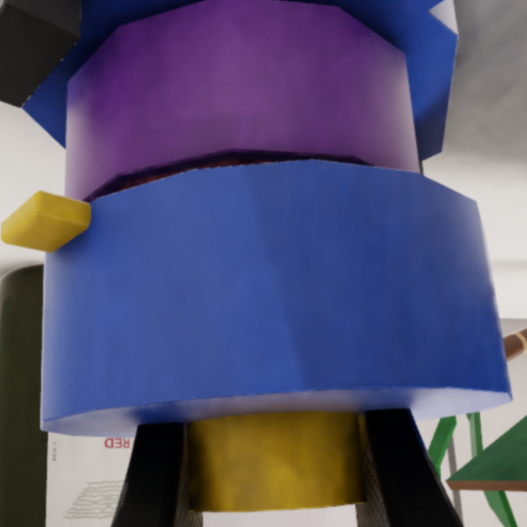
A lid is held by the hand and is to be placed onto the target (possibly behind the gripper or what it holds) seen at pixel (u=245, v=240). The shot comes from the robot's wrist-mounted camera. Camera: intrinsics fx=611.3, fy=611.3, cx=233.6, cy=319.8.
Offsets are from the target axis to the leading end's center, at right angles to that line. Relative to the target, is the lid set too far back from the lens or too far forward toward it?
Too far forward toward the lens, 3 mm.
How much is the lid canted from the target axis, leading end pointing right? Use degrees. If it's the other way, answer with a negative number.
-1
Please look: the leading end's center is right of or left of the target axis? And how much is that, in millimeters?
right, 2 mm
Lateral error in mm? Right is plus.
2 mm
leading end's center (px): [261, 263]
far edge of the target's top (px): [249, 291]
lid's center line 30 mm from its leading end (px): [273, 442]
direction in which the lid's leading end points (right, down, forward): [-0.05, -0.97, 0.24]
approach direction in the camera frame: [-0.04, -0.97, 0.24]
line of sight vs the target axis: 69 deg
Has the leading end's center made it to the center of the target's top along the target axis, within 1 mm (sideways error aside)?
no
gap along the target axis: 6 mm
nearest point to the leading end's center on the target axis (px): [247, 270]
